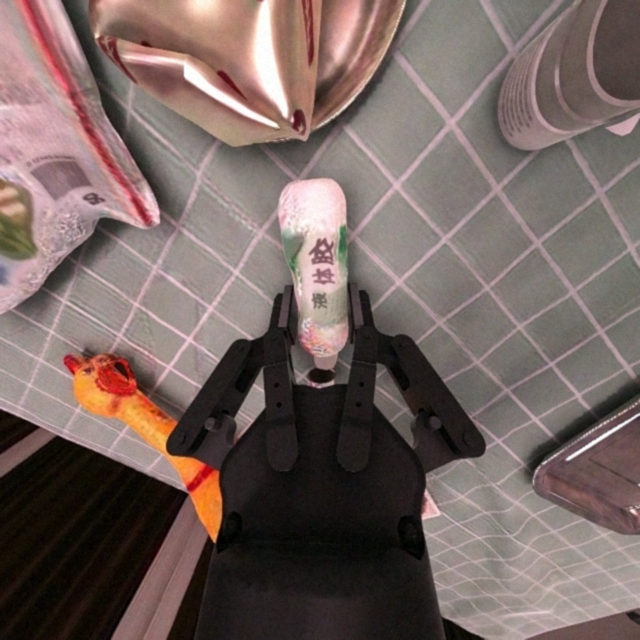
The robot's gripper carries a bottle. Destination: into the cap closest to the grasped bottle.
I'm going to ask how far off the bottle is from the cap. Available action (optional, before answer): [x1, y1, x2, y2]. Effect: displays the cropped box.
[260, 270, 400, 410]
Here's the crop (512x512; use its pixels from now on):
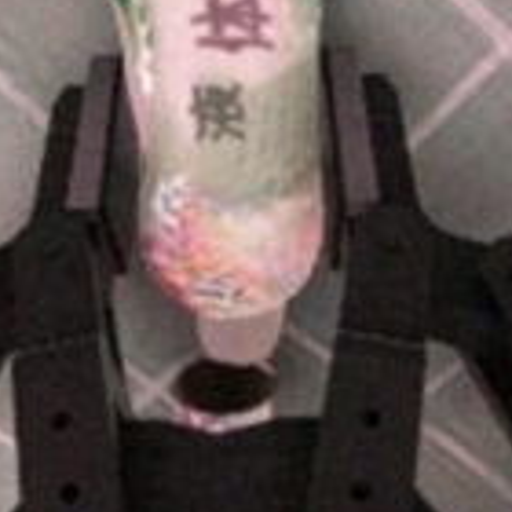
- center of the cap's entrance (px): (224, 383)
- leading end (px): (243, 337)
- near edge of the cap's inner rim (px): (224, 413)
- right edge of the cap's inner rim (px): (268, 383)
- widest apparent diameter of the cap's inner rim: 89 px
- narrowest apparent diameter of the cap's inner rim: 56 px
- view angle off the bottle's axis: 52°
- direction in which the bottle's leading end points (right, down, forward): [0.09, 0.89, 0.45]
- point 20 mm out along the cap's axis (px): (222, 304)
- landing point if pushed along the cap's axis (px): (243, 375)
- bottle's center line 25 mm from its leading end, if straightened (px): (241, 232)
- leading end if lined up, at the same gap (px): (223, 345)

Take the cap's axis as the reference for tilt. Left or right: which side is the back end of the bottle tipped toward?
Left

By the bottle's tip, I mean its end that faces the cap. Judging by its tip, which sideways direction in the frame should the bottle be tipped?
Left

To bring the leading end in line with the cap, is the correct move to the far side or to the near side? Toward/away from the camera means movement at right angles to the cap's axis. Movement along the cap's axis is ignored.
near side

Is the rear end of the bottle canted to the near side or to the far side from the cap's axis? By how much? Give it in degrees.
4° to the near side

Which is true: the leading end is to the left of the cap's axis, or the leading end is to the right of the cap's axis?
right
